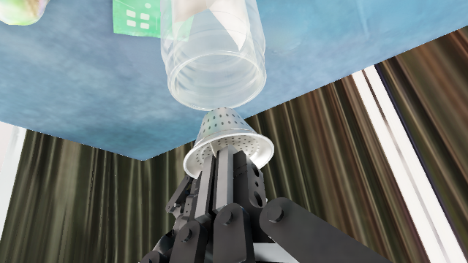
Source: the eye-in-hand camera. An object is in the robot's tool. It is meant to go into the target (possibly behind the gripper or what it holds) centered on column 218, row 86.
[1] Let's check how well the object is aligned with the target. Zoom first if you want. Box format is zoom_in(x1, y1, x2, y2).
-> zoom_in(140, 20, 290, 170)
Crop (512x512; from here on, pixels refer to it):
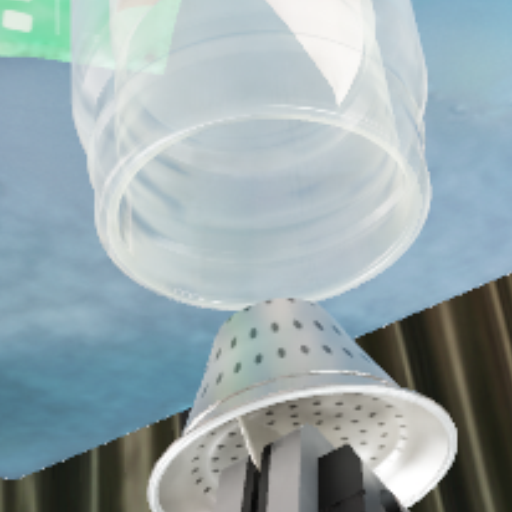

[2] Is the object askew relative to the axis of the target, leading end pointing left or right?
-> left

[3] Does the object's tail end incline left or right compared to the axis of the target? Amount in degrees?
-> 5° right
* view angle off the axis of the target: 53°
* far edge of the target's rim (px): (275, 303)
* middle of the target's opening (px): (266, 226)
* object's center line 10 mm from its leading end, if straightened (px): (281, 391)
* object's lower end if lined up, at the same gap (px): (277, 314)
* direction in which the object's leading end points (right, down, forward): [-0.20, -0.80, 0.56]
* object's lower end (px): (274, 337)
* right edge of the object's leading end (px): (337, 326)

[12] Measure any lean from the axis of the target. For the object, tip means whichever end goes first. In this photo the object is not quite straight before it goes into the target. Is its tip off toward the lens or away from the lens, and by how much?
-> Away from the lens, 8°

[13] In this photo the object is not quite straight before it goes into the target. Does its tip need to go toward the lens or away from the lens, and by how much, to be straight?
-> Toward the lens, 8°
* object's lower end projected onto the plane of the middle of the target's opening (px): (264, 252)
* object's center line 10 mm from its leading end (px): (285, 386)

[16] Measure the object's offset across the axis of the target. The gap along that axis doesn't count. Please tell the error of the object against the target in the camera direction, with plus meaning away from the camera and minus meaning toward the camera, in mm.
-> +7.4 mm

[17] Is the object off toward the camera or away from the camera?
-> away from the camera
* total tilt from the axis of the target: 9°
